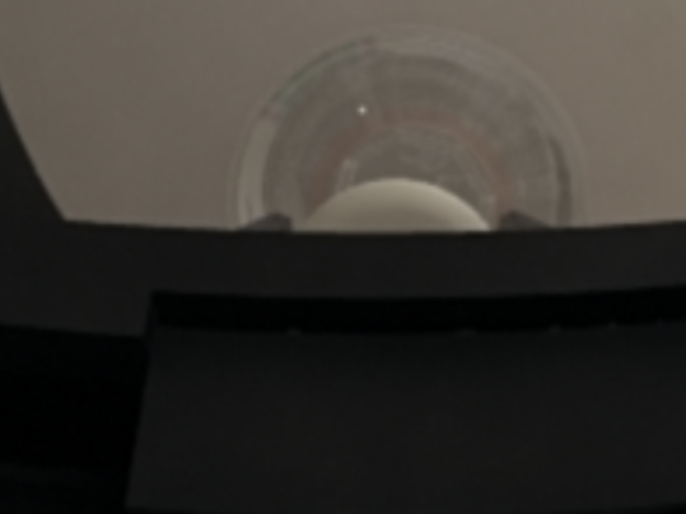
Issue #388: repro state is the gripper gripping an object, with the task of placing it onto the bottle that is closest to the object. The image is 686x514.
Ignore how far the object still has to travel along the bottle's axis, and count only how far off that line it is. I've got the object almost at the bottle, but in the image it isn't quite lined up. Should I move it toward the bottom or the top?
top
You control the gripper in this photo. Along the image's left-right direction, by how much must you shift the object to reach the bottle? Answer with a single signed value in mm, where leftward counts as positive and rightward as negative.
-2 mm
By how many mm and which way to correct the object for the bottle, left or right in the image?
2 mm right
